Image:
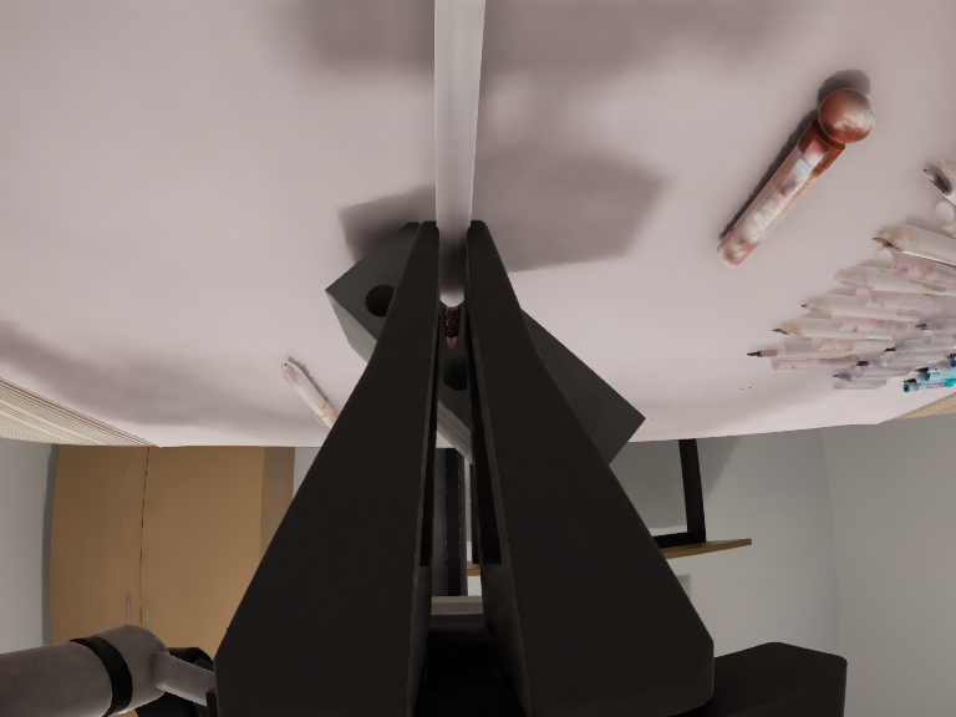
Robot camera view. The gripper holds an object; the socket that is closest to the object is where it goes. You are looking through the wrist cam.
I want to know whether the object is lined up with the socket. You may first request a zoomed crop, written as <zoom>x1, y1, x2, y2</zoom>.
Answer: <zoom>370, 280, 530, 440</zoom>
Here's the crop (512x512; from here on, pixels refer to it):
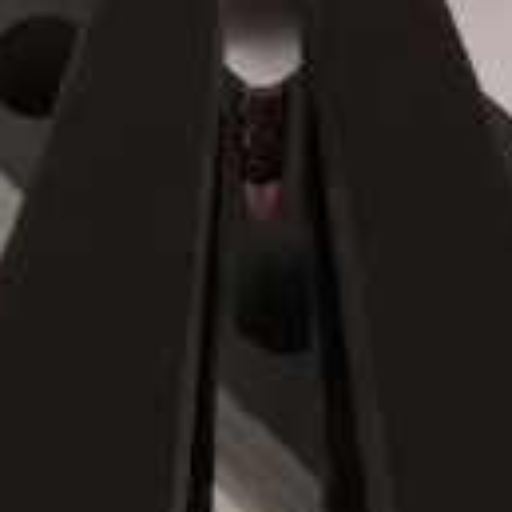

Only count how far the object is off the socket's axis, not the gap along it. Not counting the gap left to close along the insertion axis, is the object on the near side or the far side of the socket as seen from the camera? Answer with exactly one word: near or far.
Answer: far

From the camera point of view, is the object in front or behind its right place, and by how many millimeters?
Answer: Behind, 1.9 mm

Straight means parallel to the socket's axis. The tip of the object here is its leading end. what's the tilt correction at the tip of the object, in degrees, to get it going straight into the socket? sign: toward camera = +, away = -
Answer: -7°

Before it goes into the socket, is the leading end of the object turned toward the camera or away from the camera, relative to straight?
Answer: toward

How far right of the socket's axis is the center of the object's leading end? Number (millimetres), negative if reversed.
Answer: -2.6

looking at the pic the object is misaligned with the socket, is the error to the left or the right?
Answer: to the left

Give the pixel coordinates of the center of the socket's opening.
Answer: (288, 294)

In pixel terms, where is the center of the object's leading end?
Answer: (260, 217)

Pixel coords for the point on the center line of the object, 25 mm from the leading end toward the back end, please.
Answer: (263, 28)

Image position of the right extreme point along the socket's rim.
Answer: (351, 298)

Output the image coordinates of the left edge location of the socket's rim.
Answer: (225, 290)

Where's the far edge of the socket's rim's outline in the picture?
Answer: (291, 235)

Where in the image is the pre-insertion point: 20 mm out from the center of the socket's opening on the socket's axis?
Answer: (296, 202)

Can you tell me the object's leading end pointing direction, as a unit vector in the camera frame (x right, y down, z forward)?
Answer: [-0.05, 0.46, 0.88]

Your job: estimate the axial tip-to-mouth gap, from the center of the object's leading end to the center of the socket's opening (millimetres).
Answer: 12.1 mm

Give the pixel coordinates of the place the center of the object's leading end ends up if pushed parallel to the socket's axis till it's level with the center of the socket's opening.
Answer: (258, 271)
